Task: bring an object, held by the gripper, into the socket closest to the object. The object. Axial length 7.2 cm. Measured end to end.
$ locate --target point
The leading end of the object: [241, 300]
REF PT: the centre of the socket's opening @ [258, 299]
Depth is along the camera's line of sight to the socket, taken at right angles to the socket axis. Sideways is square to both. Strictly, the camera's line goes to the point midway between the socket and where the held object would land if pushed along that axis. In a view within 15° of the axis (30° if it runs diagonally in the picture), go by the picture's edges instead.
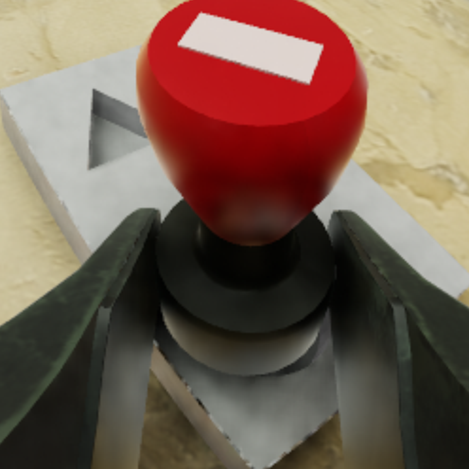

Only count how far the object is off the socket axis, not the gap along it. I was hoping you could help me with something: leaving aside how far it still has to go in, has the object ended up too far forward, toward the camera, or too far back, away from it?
forward

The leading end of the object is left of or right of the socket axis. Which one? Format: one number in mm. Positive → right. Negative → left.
-3.6

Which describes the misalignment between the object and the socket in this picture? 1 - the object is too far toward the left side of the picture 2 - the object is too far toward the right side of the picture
1

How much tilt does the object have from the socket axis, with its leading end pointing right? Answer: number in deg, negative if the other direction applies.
11

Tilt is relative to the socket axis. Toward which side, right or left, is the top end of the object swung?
left

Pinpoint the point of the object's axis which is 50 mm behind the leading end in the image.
[240, 158]

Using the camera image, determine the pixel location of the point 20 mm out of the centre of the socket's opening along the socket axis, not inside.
[279, 260]

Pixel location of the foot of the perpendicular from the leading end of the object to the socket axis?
[263, 291]

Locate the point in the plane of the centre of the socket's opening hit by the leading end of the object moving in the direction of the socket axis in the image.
[236, 308]
